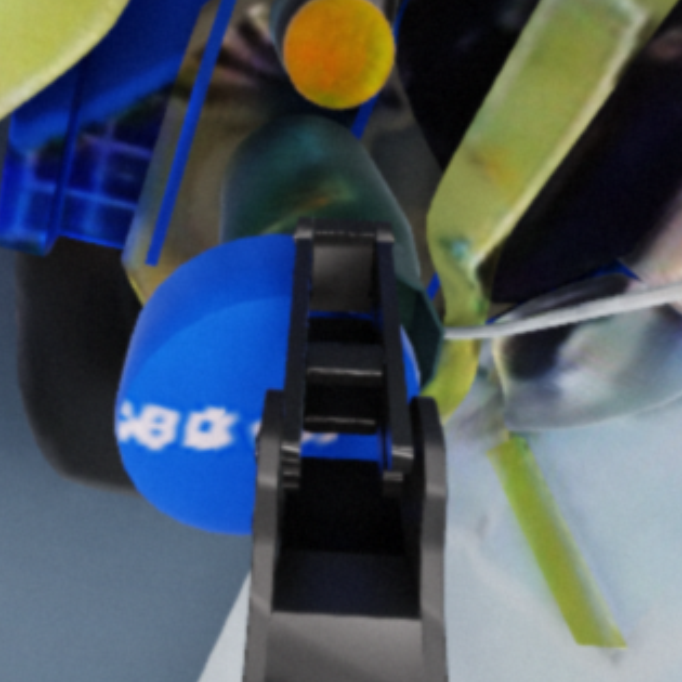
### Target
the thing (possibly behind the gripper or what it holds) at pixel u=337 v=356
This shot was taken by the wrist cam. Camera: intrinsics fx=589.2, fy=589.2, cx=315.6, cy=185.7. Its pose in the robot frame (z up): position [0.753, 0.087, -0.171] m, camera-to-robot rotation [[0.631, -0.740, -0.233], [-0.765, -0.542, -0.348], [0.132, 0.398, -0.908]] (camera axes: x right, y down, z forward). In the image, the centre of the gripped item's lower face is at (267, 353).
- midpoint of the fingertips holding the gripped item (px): (334, 351)
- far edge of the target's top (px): (348, 437)
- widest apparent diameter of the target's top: 218 px
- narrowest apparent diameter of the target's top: 172 px
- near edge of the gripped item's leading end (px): (243, 236)
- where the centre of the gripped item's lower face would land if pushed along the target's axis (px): (265, 333)
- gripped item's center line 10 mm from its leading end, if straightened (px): (269, 378)
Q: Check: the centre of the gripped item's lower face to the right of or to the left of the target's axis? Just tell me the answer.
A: left
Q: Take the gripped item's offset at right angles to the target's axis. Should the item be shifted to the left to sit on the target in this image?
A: No
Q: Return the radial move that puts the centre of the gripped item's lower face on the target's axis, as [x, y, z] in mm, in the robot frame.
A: [5.3, -23.1, 0.0]
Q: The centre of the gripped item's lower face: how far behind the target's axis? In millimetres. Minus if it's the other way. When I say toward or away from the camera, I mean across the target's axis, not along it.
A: -13.2
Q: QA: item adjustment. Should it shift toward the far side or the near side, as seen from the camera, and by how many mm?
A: Far side, 13.2 mm
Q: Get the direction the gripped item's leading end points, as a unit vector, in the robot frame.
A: [-0.05, 0.02, -1.00]
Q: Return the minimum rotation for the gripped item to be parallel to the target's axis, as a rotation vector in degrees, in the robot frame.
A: [-1, -3, 0]
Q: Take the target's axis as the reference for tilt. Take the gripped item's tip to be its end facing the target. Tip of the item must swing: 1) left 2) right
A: 2
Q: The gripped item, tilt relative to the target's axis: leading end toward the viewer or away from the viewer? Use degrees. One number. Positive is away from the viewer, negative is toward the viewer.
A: 1
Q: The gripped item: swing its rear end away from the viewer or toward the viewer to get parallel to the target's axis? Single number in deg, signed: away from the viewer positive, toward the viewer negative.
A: 1
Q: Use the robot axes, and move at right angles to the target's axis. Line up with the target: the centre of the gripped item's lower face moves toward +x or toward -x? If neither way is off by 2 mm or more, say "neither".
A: +x
